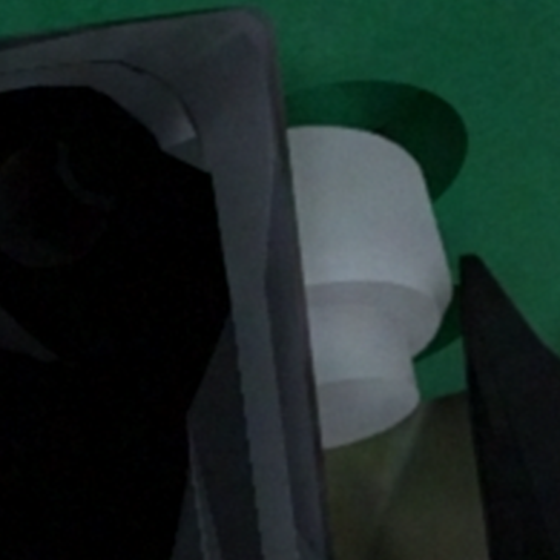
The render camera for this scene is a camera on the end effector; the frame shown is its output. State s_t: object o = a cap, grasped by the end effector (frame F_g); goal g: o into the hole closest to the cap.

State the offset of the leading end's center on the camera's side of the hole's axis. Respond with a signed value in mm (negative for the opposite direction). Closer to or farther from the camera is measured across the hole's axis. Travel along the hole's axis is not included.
+2.2
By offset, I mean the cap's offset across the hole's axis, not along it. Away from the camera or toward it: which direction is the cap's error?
Toward the camera.
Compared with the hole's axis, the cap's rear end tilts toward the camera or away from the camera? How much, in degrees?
0°
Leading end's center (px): x=283, y=218
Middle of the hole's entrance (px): x=331, y=175
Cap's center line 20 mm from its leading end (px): x=309, y=333
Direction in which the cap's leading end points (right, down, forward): [-0.18, -0.83, 0.53]
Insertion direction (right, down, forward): [-0.19, -0.83, 0.52]
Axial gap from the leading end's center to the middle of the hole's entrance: 6.7 mm
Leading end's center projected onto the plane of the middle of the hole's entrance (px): x=275, y=182
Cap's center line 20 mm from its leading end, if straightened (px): x=310, y=333
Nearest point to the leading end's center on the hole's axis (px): x=340, y=210
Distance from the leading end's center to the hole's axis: 9.1 mm
